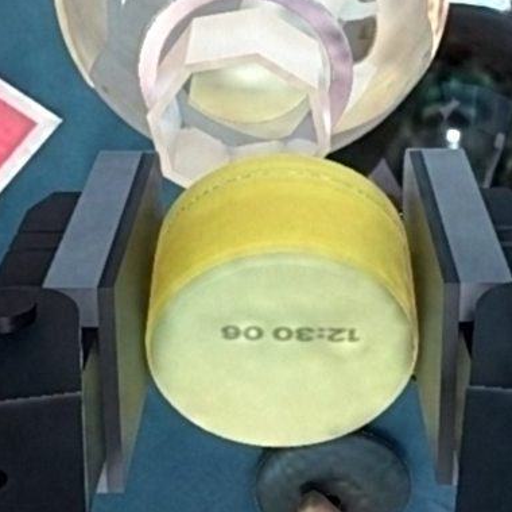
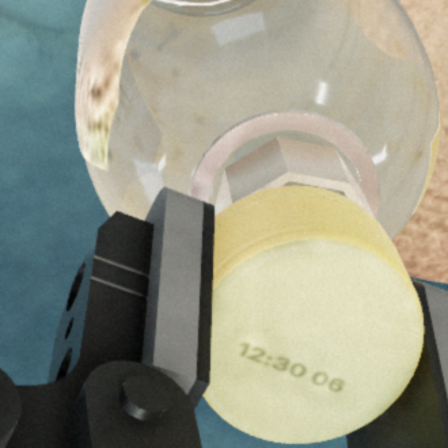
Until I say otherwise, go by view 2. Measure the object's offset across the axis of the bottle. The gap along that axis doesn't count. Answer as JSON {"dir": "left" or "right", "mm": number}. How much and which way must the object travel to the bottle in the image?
{"dir": "right", "mm": 3.0}
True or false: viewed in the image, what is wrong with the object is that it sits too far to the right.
False
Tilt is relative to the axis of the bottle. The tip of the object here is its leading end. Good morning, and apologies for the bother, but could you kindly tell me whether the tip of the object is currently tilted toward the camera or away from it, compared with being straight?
Away
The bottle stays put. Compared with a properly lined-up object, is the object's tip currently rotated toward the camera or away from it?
The tip is rotated 2° away from the camera.
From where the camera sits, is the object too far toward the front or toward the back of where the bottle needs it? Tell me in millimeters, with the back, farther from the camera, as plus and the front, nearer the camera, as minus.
-6.3 mm
